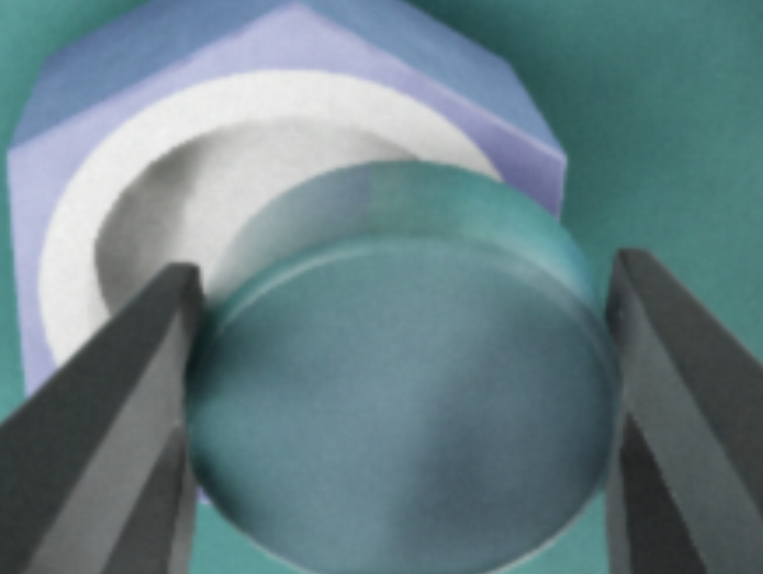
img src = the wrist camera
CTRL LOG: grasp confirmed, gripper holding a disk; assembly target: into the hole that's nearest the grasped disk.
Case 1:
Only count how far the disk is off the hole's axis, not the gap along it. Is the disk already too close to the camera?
No
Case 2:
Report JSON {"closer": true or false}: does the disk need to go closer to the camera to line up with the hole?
{"closer": true}
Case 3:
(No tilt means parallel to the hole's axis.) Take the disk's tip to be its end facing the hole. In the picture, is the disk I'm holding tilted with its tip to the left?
No
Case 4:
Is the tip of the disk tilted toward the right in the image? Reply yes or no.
yes
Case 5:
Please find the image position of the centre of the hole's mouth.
(287, 302)
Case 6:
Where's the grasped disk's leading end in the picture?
(401, 340)
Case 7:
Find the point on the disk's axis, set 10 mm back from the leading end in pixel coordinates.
(401, 400)
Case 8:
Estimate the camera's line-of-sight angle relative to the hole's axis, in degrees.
30.3
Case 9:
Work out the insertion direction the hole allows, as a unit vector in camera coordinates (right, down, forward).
[-0.12, -0.28, 0.95]
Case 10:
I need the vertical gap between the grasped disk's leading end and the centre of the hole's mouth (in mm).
5.5
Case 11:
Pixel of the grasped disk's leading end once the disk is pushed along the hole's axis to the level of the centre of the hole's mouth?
(394, 311)
